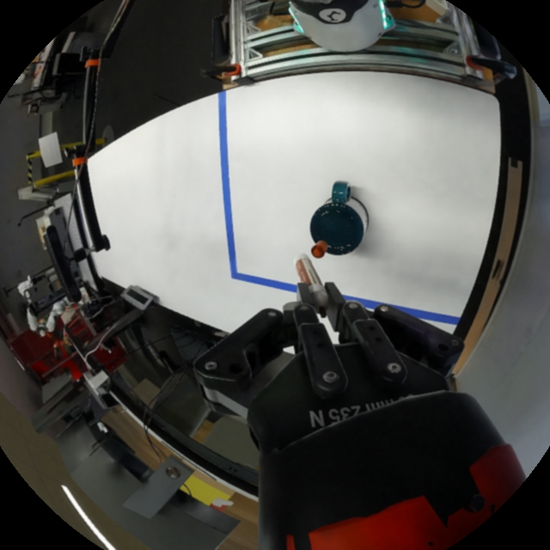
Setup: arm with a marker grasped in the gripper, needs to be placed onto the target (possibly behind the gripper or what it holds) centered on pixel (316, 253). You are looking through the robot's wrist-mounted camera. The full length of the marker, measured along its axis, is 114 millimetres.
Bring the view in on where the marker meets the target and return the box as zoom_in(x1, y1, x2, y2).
zoom_in(250, 200, 350, 300)
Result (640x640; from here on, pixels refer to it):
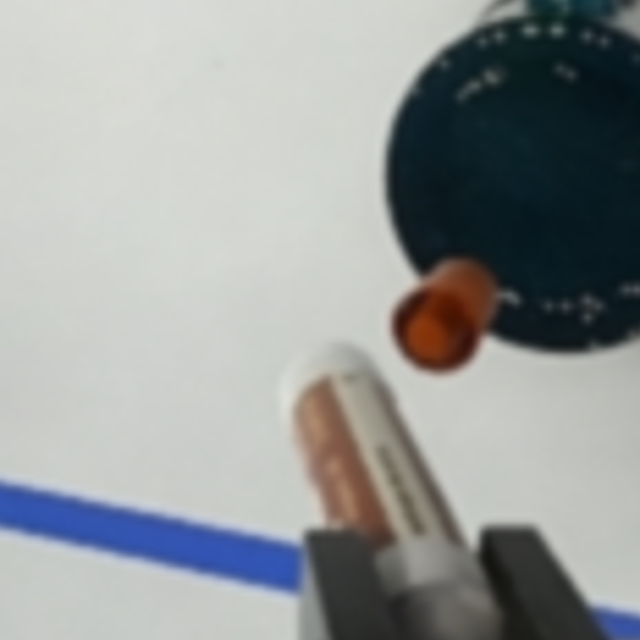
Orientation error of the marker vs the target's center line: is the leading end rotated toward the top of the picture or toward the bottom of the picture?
down
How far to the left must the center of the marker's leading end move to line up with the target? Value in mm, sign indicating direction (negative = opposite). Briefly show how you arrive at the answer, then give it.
Leading end at (332, 390), target at (427, 341)
Gap along the axis ≈ 33.9 mm
Pushed straight on, it lands at (389, 322)
Its miss has a component of 39.2 px to the left
Scale that way ≈ 5.09 px/mm
Offset = 39.2 / 5.09 = 7.7 mm
=> -7.7
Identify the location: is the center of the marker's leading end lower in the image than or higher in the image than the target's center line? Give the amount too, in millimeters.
higher, 2.4 mm
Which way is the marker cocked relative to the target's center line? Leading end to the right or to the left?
left
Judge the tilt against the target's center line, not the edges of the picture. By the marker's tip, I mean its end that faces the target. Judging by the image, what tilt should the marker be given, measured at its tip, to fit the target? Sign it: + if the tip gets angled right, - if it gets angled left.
26°
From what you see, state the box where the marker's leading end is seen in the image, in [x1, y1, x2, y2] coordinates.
[280, 340, 383, 439]
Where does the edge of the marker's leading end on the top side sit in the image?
(334, 340)
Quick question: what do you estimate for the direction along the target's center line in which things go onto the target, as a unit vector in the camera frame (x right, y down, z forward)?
[0.43, -0.44, 0.79]
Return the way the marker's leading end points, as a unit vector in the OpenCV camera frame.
[-0.02, -0.37, 0.93]
